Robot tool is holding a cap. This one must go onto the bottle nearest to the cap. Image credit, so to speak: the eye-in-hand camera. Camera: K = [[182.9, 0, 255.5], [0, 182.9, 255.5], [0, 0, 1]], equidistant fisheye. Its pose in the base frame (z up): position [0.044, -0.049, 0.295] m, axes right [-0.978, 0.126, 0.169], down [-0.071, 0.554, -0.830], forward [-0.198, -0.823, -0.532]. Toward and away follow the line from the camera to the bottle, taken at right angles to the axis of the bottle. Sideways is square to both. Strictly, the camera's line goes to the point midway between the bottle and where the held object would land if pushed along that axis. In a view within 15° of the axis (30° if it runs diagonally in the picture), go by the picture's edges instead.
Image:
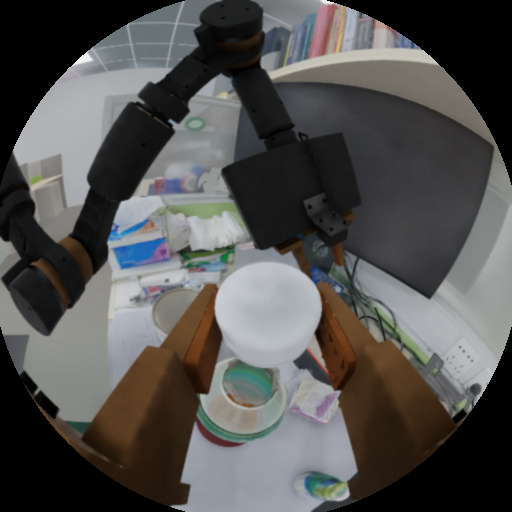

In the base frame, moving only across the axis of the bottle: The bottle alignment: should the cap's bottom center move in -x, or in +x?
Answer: +x

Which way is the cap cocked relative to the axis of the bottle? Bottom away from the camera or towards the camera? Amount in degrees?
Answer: Away, 14 degrees

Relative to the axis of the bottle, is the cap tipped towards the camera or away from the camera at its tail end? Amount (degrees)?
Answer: Towards, 14 degrees

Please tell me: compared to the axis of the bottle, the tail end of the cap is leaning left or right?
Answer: Left

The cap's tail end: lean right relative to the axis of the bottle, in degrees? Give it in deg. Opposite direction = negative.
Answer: -7

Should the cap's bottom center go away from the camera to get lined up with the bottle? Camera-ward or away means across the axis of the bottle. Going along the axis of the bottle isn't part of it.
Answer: No

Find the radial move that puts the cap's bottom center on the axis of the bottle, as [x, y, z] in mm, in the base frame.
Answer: [1.1, 7.9, 0.0]

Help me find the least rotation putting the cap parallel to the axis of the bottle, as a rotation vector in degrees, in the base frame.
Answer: [9, -13, 0]

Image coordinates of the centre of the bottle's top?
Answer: [253, 376]

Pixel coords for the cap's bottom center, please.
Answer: [267, 324]

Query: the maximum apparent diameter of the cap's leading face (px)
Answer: 90 px

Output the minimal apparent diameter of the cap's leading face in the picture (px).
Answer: 80 px

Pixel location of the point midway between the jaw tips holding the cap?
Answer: [267, 301]

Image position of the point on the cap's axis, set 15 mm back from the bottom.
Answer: [268, 300]

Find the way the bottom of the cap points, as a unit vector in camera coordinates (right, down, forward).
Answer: [0.04, 0.73, 0.68]

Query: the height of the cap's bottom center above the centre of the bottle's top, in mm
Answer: 30 mm

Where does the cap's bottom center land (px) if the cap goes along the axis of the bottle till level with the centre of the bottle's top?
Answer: [253, 360]
